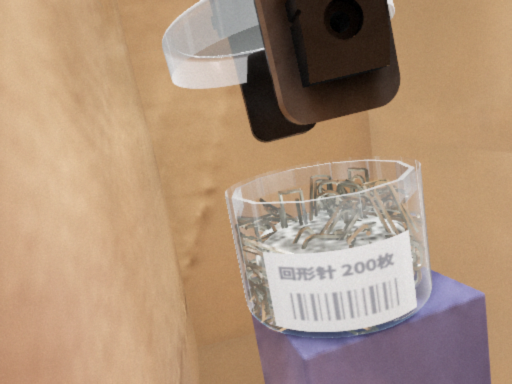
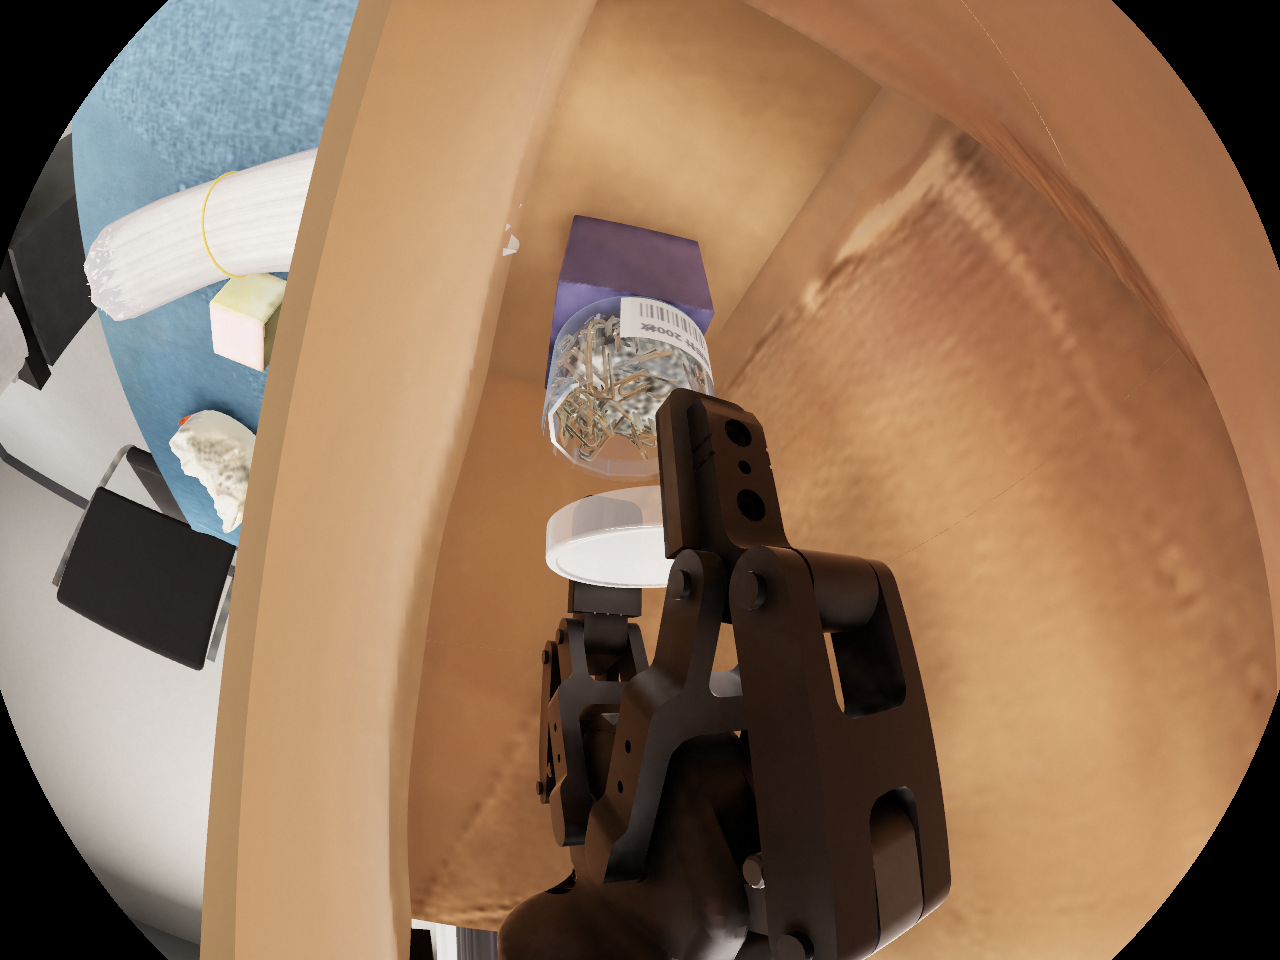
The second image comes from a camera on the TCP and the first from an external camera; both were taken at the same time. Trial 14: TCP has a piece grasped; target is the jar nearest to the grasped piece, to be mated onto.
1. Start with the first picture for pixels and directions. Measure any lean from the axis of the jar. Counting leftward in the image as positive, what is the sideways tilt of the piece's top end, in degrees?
6°
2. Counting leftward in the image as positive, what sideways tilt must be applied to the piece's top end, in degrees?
-6°
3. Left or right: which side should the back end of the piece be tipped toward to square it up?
Right
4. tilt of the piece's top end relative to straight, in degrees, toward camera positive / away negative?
-6°
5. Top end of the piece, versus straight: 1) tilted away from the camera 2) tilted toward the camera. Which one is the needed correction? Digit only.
2
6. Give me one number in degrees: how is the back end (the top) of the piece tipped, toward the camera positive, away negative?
-6°
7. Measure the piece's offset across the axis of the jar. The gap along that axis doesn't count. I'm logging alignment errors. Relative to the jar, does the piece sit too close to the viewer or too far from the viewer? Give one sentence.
It sits too close to the viewer.
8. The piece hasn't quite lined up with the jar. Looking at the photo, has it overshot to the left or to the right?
It has overshot to the left.
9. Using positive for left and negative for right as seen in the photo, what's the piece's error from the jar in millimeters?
+5.2 mm
